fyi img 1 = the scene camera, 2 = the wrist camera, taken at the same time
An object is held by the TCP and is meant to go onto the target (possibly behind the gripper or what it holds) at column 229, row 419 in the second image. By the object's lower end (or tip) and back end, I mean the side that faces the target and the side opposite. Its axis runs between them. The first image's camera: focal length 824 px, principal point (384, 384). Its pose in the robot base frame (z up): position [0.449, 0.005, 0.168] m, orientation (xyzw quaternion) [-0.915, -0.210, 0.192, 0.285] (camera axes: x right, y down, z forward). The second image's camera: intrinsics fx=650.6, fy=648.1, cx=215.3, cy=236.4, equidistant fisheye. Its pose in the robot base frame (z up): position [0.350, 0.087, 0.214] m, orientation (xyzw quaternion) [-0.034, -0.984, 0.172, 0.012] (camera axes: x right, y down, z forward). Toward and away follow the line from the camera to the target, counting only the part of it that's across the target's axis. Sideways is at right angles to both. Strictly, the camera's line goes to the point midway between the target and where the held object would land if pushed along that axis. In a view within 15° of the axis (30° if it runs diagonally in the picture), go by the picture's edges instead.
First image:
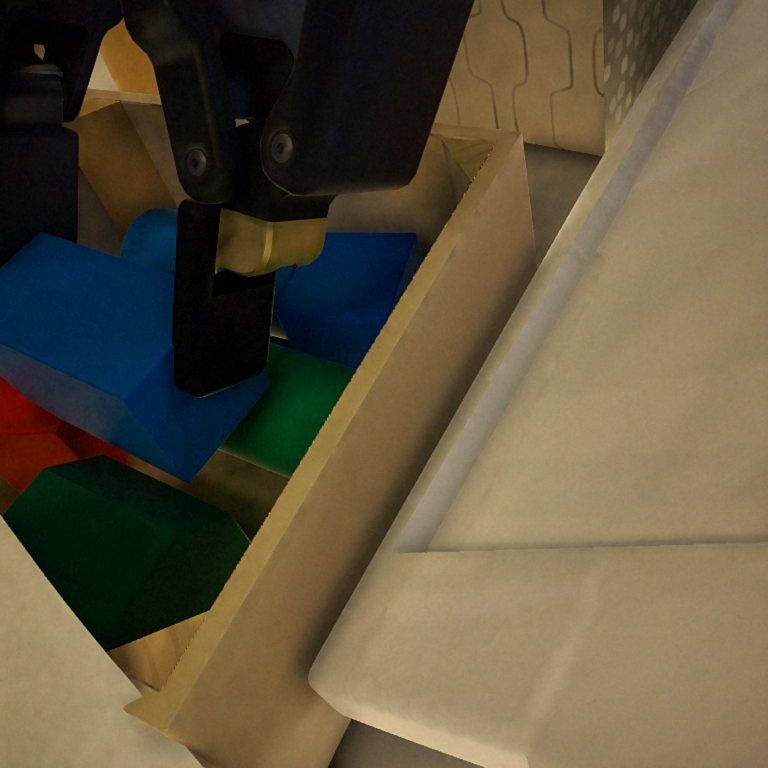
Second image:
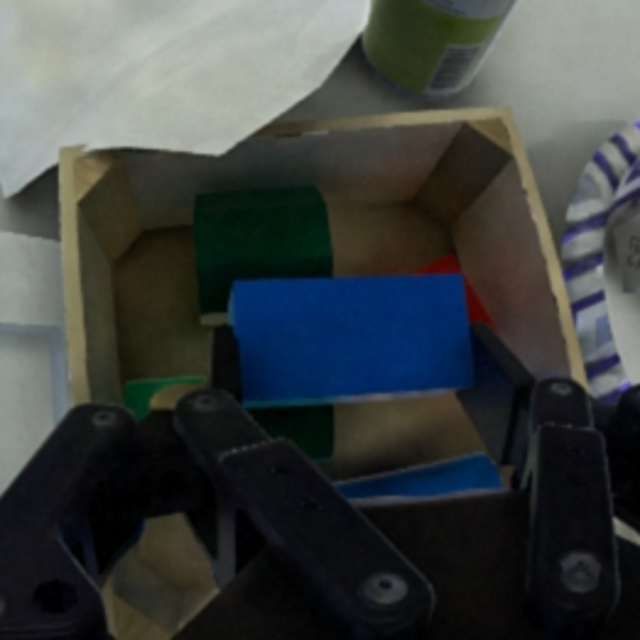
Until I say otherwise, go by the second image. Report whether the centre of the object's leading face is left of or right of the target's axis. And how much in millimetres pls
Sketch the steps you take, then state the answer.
Lower end at (333, 352), target at (229, 419)
Gap along the axis ≈ 2.1 mm
Pushed straight on, it lands at (332, 353)
Its miss has a component of 104.0 px right
Scale that way ≈ 3.56 px/mm
Offset = 104.0 / 3.56 = 29.2 mm
=> 29.2 mm right
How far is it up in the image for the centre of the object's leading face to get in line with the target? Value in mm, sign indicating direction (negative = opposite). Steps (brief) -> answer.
Lower end at (333, 352), target at (229, 419)
Gap along the axis ≈ 2.1 mm
Pushed straight on, it lands at (332, 353)
Its miss has a component of 64.1 px up in the image
Scale that way ≈ 3.52 px/mm
Offset = 64.1 / 3.52 = 18.2 mm
=> -18.2
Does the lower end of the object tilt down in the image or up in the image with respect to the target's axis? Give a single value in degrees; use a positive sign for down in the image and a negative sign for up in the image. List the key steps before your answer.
Lower end at (333, 352)
20 mm back along its center line: (349, 341)
If it were straight, that would be at (348, 339)
The difference has a component of 1.7 px down in the image
At about 3.88 px/mm, that's 1.7 / 3.88 = 0.4 mm
Its back end leans asin(0.4 / 20) = 1° that way, so its lower end points up in the image
=> -1
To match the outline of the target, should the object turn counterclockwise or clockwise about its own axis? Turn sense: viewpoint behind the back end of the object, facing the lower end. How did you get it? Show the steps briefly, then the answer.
Across its lower end, its midline runs from (330, 302) to (336, 403)
Matched to the target, that would run from (327, 303) to (339, 403)
So it's rolled about 3° clockwise
=> Counterclockwise
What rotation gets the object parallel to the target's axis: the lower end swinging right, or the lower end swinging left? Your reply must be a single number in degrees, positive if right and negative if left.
1
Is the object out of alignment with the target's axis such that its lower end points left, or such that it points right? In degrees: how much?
1° left
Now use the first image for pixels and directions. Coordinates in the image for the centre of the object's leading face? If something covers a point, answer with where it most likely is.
(141, 391)
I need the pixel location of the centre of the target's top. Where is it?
(285, 380)
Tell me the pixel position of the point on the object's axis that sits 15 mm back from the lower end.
(109, 348)
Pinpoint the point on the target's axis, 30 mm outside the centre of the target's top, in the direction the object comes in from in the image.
(235, 287)
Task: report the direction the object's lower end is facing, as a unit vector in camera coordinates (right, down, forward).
[0.23, 0.62, 0.75]
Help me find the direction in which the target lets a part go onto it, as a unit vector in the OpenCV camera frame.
[0.23, 0.60, 0.76]
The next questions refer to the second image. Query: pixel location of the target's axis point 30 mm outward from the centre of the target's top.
(234, 410)
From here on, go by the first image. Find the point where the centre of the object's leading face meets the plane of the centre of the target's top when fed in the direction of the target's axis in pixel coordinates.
(145, 396)
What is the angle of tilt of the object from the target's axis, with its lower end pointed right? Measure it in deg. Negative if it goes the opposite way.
-1
